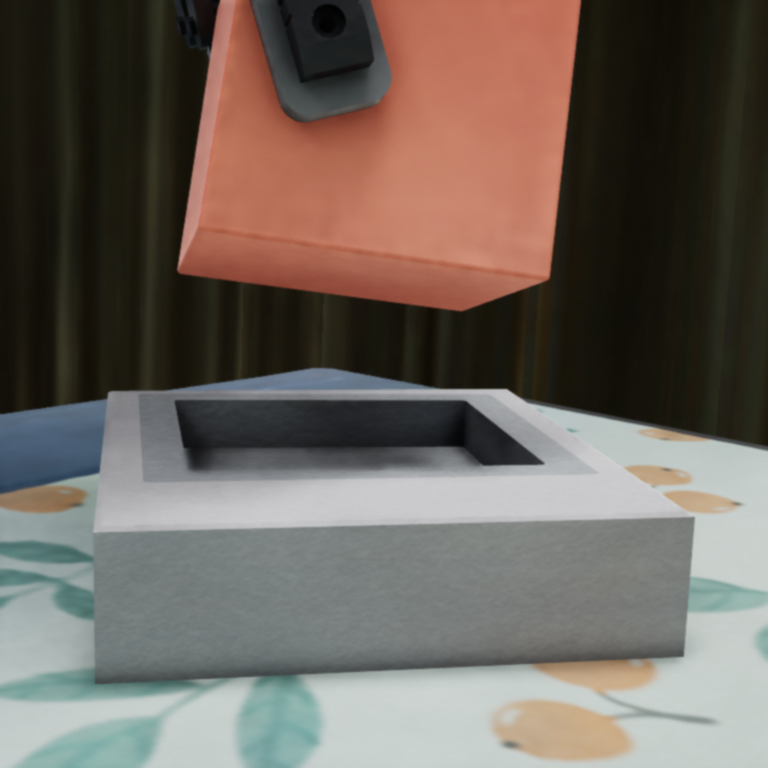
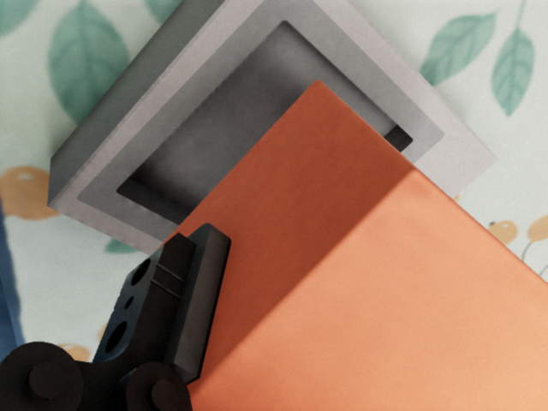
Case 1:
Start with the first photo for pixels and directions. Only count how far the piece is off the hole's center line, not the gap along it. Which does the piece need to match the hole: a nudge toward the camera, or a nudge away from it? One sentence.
It needs a nudge away from the camera.
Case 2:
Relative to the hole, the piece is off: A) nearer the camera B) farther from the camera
A
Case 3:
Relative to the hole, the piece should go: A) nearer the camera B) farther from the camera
B
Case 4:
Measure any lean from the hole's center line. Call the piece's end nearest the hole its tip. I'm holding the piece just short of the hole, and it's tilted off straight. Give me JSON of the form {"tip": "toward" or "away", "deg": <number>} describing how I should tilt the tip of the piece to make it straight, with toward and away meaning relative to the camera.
{"tip": "away", "deg": 14}
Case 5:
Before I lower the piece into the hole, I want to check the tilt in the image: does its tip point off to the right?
No
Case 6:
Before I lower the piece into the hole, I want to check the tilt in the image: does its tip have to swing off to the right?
Yes
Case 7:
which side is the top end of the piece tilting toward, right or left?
right
